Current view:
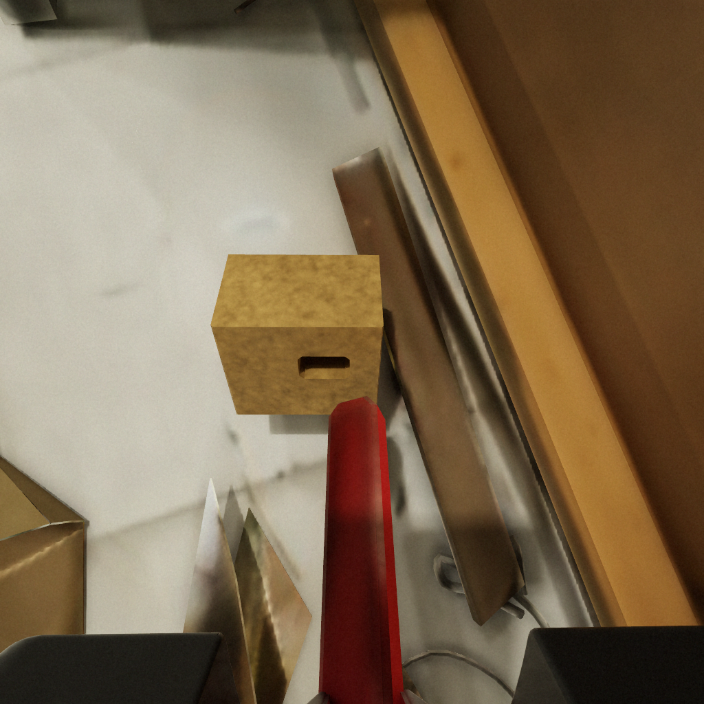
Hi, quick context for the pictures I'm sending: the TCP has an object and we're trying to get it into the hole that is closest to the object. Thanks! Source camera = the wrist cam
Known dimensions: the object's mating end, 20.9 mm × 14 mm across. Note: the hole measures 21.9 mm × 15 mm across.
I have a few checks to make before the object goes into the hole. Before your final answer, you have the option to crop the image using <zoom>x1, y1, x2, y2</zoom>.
<zoom>220, 300, 540, 620</zoom>
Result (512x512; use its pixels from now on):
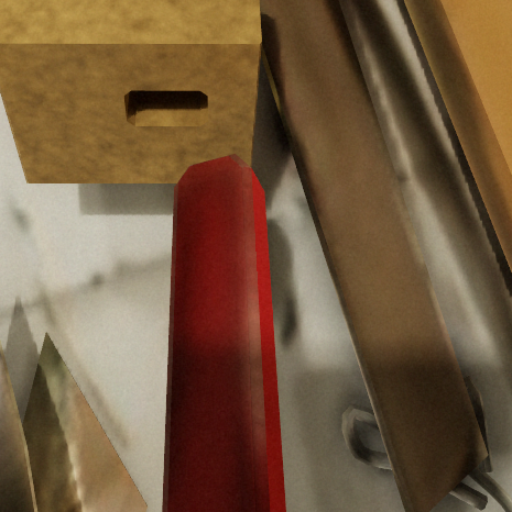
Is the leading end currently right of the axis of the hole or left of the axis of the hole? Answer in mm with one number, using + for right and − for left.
14
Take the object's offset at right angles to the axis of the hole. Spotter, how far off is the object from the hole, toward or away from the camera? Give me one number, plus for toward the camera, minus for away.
-6 mm
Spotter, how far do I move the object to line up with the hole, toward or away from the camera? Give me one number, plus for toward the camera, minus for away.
+6 mm
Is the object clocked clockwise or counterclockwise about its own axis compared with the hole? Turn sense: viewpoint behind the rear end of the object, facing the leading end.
counterclockwise
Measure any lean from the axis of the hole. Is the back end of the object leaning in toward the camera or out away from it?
toward
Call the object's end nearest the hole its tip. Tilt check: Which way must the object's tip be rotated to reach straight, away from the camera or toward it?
The tip must be rotated 5° toward the camera.
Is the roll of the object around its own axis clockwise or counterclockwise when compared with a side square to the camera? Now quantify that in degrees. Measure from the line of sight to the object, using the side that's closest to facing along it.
counterclockwise, 21°
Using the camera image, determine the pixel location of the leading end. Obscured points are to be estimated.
(219, 171)
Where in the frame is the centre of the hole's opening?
(166, 108)
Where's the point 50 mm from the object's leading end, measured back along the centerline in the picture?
(220, 351)
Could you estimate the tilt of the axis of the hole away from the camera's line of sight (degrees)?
51°
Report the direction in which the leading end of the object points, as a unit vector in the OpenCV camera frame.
[0.00, -0.69, 0.72]
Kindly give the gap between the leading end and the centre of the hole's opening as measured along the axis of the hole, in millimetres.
16 mm
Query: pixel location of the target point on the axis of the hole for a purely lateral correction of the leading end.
(164, 158)
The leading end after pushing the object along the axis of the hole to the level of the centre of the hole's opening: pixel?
(218, 122)
